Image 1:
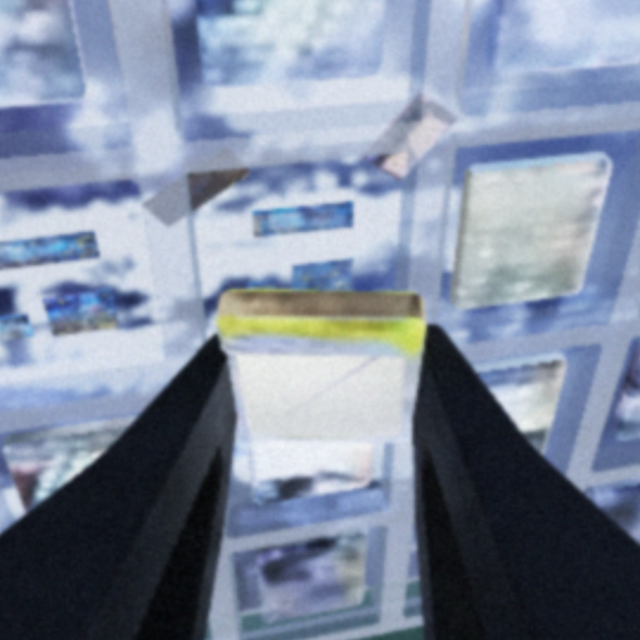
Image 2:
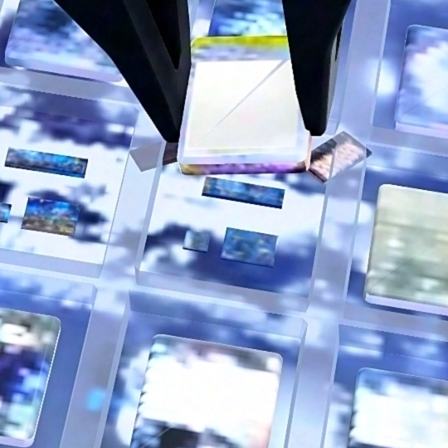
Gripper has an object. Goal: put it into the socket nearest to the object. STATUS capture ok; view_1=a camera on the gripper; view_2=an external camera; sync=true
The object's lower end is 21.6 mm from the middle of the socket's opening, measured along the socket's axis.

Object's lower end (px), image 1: x=326, y=354
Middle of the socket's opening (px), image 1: x=305, y=274
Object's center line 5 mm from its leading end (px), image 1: x=324, y=387
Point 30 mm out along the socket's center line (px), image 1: x=336, y=428
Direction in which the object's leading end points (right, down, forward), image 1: [0.02, -0.67, 0.74]
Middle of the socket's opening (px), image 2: x=238, y=202
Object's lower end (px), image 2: x=250, y=111
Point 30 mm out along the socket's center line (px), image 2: x=251, y=98
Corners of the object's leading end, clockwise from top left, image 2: x=194, y=51, x=320, y=47, x=309, y=175, x=179, y=177
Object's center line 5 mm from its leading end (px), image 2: x=247, y=96
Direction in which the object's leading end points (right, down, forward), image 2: [0.15, 0.57, 0.81]
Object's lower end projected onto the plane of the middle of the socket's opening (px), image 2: x=241, y=186
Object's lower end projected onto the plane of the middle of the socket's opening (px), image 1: x=304, y=252
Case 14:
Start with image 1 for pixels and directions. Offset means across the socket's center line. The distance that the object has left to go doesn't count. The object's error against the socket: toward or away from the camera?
Toward
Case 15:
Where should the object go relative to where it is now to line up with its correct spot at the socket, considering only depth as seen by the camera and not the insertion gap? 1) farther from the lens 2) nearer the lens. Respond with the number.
1
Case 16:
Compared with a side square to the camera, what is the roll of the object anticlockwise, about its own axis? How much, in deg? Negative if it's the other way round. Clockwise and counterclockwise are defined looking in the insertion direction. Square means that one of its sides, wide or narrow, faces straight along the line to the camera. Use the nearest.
3.8
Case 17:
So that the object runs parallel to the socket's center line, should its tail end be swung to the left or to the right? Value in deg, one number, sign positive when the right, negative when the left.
13.4
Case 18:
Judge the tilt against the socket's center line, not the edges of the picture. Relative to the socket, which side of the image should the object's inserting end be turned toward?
Left
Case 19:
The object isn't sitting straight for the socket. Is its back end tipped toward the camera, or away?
Away
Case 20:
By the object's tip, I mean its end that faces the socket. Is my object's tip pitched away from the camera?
No.
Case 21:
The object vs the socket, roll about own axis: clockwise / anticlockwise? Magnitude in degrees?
2.8° anticlockwise
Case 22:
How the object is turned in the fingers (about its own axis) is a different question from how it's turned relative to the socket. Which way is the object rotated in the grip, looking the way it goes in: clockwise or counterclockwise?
counterclockwise
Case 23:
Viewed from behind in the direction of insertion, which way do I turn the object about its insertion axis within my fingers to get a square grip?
Clockwise
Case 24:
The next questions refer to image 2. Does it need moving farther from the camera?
No.
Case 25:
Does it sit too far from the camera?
Yes.
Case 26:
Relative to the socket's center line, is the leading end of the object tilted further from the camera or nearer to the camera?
Further
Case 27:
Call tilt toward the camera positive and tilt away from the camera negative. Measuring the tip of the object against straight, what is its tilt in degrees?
-9.3°
